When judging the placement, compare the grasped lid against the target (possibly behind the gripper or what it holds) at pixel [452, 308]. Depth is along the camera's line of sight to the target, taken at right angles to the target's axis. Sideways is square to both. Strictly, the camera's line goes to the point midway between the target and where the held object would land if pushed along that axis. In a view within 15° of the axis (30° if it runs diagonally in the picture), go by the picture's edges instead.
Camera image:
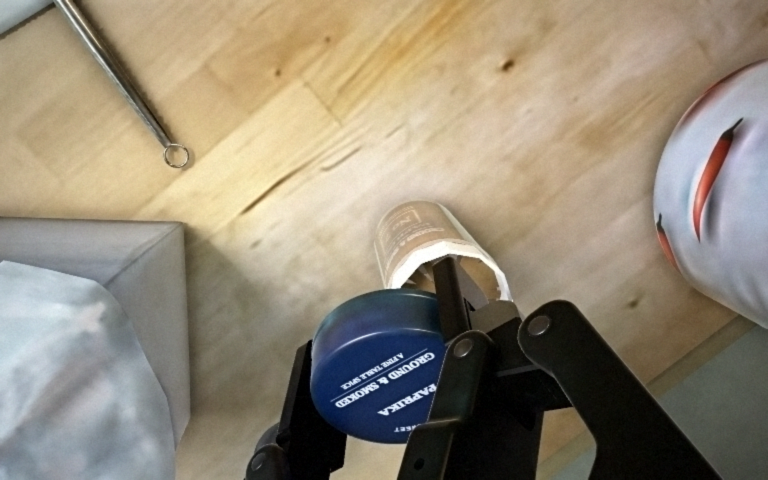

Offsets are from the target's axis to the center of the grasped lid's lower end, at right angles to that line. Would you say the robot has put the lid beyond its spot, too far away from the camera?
No
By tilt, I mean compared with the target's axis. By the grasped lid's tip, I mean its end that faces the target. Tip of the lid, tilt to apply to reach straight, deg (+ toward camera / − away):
-21°
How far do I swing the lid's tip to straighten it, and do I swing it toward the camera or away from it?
21°, away from the camera
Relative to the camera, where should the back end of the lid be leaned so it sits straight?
Toward the camera
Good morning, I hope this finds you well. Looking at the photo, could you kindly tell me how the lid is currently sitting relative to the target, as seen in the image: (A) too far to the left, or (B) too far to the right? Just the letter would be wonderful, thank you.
A
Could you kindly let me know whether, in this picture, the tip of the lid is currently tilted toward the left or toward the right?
The tip is tilted toward the right.
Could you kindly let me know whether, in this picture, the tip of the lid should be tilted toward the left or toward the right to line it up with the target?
The tip should be tilted toward the left.
